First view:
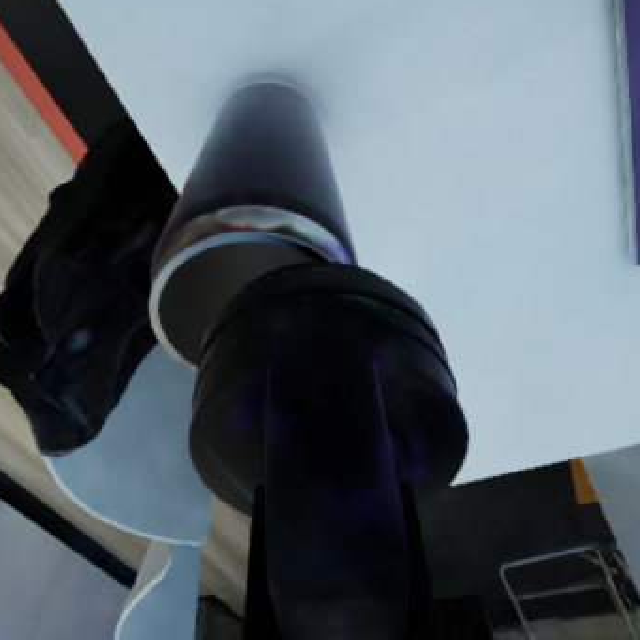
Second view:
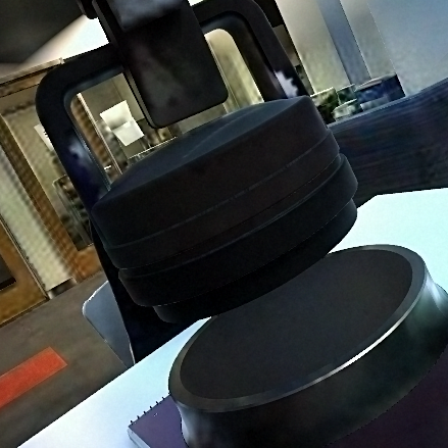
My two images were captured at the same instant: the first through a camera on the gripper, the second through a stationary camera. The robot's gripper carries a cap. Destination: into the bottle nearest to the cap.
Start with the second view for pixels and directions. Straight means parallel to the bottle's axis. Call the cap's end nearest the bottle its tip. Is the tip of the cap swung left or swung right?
It's swung right.
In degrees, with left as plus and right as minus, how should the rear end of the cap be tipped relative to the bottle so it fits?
-2°
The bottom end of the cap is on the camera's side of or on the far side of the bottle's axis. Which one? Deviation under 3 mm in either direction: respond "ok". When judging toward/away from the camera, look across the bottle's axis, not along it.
Far side
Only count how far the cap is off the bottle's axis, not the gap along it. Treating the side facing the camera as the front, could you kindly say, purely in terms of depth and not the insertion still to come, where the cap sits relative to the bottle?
Behind it
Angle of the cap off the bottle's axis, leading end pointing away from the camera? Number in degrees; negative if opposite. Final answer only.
1
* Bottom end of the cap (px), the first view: (318, 344)
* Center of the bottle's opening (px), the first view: (252, 318)
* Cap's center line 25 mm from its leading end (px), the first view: (323, 411)
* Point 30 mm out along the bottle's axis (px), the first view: (246, 390)
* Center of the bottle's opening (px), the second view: (294, 313)
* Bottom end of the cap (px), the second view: (257, 255)
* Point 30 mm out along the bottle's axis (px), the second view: (247, 219)
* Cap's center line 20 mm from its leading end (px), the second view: (227, 200)
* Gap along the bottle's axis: 13 mm
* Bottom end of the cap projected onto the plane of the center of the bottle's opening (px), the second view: (275, 291)
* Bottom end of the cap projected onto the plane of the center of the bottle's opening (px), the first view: (315, 315)
